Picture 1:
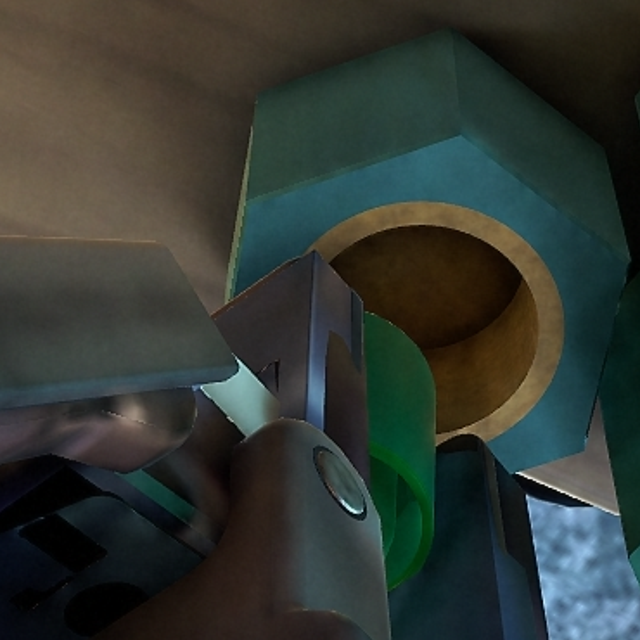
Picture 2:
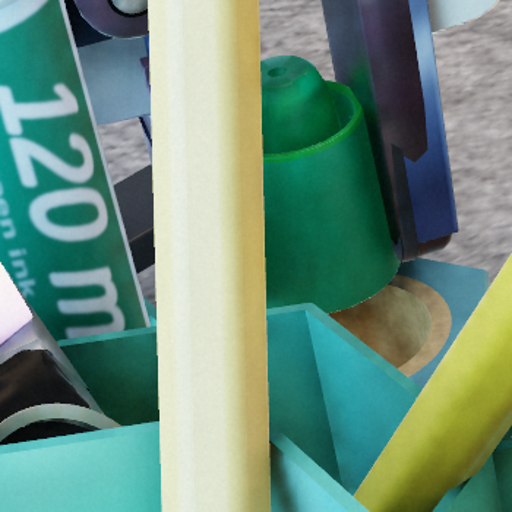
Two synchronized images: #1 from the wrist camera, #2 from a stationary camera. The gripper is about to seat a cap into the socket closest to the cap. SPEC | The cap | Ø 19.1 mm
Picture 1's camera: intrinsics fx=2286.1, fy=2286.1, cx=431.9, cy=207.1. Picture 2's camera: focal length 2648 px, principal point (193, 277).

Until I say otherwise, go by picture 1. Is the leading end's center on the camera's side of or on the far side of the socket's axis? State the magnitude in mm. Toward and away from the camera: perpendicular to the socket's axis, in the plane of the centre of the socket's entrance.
far side, 5 mm

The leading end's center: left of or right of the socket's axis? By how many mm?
left, 8 mm
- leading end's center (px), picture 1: (328, 399)
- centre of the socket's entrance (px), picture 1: (419, 332)
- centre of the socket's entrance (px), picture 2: (338, 334)
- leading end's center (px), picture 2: (320, 270)
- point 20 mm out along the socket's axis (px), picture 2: (308, 185)
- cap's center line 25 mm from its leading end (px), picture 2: (280, 85)
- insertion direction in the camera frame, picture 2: [0.20, 0.83, 0.52]
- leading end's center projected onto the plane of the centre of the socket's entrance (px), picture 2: (324, 291)
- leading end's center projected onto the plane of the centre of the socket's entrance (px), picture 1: (328, 382)

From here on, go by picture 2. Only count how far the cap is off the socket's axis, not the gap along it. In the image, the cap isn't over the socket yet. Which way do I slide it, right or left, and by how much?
Right, 1 mm

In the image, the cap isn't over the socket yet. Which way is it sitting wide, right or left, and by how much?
Left, 1 mm
